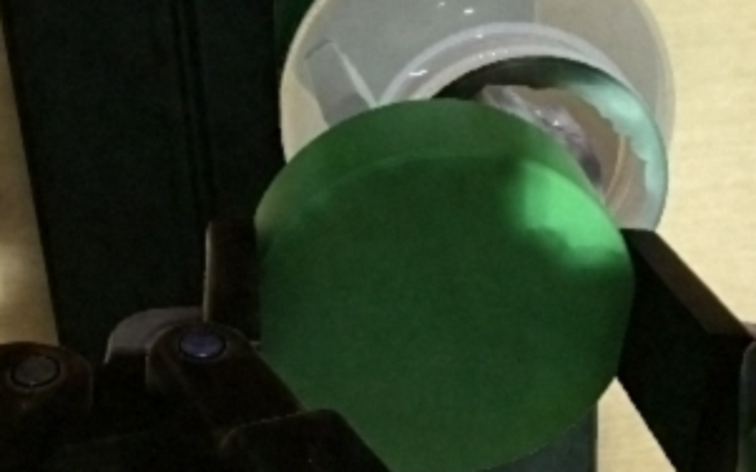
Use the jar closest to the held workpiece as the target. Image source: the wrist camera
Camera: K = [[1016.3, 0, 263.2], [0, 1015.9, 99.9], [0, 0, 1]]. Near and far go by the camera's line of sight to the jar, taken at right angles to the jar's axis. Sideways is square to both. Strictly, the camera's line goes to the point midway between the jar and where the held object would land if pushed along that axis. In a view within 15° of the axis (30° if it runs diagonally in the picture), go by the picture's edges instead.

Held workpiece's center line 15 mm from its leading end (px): [439, 313]
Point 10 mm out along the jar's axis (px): [543, 218]
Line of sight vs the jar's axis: 27°
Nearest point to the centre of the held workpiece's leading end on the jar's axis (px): [535, 205]
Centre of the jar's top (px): [527, 194]
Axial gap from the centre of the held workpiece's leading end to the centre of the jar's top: 4.9 mm
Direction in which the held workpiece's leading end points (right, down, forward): [-0.01, -0.38, 0.93]
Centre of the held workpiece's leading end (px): [424, 263]
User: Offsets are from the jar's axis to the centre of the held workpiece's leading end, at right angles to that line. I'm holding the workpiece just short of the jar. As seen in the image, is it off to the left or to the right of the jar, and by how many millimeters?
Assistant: To the left, 20.7 mm
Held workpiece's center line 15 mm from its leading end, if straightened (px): [440, 307]
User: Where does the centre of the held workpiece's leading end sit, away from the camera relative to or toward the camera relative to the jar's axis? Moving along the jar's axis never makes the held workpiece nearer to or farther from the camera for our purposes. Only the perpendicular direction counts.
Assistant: Away
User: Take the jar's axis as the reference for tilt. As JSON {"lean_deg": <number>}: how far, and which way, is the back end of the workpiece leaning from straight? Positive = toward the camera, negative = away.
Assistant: {"lean_deg": -4}
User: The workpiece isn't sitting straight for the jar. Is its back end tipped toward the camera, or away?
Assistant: Away
